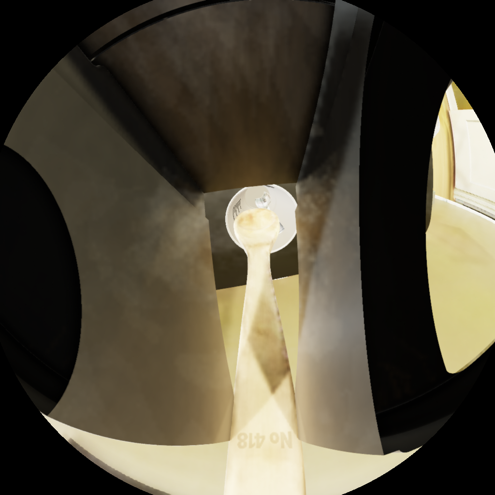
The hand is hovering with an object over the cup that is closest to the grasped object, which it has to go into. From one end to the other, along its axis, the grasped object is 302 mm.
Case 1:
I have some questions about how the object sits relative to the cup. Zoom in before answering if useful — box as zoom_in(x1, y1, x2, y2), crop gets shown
zoom_in(210, 150, 350, 290)
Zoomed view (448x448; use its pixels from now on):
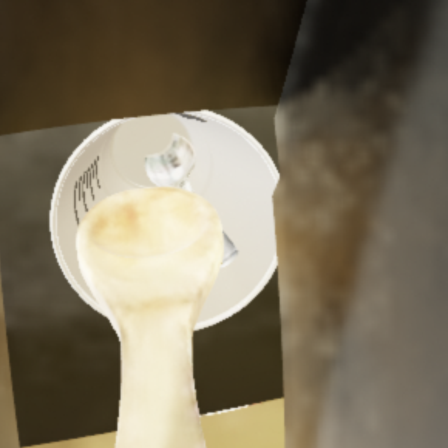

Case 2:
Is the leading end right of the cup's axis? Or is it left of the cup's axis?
left

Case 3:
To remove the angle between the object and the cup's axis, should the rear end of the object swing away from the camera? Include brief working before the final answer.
If it were straight, the object would be seen about 14° from end-on
It's seen about 16° from end-on
Its rear end leans 16 - 14 = 2° away from the camera, so its leading end points toward the camera
So: no

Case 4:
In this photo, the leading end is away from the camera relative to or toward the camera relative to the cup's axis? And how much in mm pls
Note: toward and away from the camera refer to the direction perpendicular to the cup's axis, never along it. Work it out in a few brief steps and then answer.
Leading end at [145, 195], cup at [171, 226]
Gap along the axis ≈ 9.0 mm
Pushed straight in, it lands at [144, 189]
Its miss has a component of 41.8 px toward the camera
Scale that way ≈ 2.4 px/mm
Offset = 41.8 / 2.4 = 17.4 mm
So: toward, 17.4 mm

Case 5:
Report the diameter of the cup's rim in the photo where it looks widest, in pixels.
228 px

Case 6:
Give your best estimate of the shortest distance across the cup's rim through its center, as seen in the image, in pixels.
216 px

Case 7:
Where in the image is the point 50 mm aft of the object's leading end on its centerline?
[148, 240]

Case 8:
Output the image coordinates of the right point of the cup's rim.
[283, 205]

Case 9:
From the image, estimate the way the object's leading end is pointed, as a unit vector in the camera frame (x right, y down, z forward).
[0.02, -0.46, 0.89]

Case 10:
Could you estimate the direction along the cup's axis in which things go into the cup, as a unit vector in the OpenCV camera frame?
[0.01, -0.43, 0.90]
